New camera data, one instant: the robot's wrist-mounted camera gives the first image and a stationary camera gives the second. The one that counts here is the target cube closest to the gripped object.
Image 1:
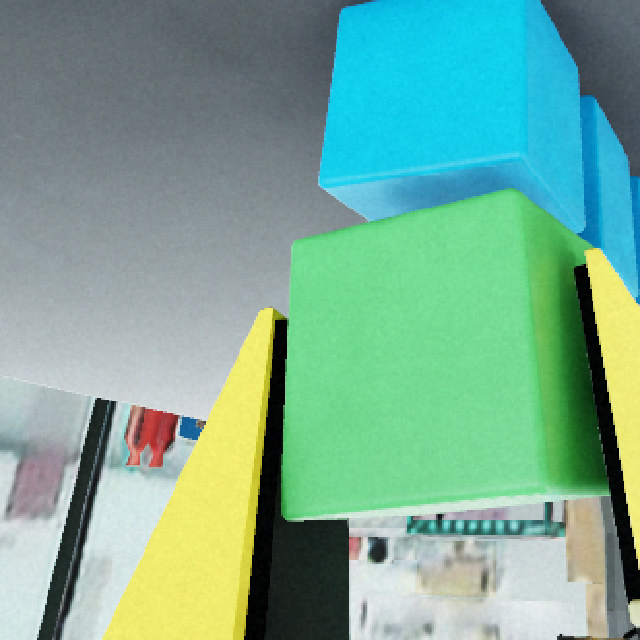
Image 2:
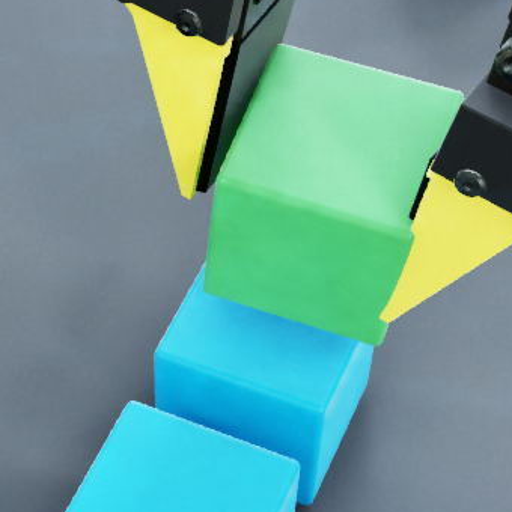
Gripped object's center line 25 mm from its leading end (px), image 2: (337, 154)
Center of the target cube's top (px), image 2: (270, 316)
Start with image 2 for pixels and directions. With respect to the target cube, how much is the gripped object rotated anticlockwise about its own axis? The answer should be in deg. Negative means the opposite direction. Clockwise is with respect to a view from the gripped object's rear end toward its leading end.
4
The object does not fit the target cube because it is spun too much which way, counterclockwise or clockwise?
counterclockwise
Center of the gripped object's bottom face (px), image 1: (455, 244)
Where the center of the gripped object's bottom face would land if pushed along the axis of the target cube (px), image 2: (312, 283)
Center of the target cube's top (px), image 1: (459, 212)
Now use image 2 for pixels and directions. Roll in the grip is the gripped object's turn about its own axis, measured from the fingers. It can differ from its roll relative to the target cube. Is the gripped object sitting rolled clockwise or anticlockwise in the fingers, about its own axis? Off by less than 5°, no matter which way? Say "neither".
Anticlockwise
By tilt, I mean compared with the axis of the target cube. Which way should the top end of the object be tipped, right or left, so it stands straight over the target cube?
It should be tipped left.
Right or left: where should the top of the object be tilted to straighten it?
left
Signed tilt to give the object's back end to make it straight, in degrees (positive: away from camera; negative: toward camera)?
+4°
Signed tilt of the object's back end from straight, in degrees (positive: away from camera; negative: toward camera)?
-4°
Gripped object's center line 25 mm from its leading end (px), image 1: (468, 458)
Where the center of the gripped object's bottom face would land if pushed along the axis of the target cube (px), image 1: (457, 185)
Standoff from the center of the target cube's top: 0.0081 m
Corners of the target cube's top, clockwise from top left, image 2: (221, 228), (387, 280), (324, 414), (150, 353)
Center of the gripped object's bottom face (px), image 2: (315, 252)
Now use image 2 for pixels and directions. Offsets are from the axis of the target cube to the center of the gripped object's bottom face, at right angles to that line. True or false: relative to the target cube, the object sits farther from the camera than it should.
True
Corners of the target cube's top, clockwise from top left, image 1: (312, 186), (525, 157), (587, 234), (409, 253)
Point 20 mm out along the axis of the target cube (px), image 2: (276, 238)
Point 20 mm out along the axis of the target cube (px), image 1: (453, 356)
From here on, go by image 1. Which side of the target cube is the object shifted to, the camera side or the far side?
The camera side, 10.3 mm.
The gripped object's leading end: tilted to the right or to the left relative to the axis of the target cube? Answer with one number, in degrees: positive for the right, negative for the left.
-5
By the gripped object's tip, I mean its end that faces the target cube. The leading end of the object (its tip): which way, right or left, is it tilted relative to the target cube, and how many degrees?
Left, 5°
